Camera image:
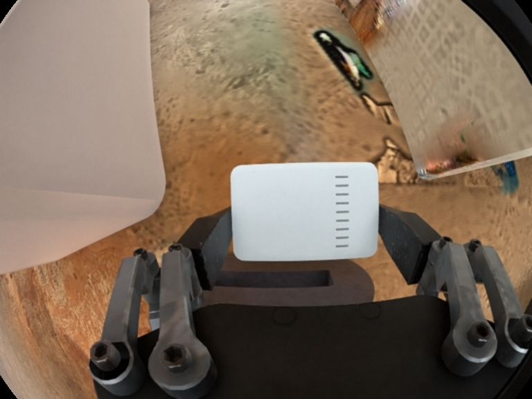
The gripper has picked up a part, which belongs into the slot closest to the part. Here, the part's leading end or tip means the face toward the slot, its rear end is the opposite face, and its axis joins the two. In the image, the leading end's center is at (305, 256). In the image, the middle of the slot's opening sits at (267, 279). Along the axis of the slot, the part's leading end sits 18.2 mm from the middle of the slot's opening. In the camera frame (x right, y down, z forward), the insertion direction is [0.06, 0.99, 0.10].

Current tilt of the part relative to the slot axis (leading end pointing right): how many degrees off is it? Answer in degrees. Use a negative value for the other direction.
-1
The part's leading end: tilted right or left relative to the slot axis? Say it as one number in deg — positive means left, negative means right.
1
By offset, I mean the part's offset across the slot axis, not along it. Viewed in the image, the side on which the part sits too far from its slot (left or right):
Right
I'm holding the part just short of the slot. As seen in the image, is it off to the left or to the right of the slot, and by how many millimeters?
To the right, 23.5 mm
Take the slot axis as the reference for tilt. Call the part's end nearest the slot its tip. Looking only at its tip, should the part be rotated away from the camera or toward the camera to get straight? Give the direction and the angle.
Away from the camera, 4°
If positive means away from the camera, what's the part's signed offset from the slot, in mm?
-8.4 mm
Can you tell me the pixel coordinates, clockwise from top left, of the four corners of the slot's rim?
(214, 270), (328, 269), (334, 285), (201, 285)
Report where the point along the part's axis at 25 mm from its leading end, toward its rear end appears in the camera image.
(305, 212)
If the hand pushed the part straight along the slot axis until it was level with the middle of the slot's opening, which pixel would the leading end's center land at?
(305, 283)
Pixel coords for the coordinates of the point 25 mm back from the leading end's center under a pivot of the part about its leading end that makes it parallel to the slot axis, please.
(305, 213)
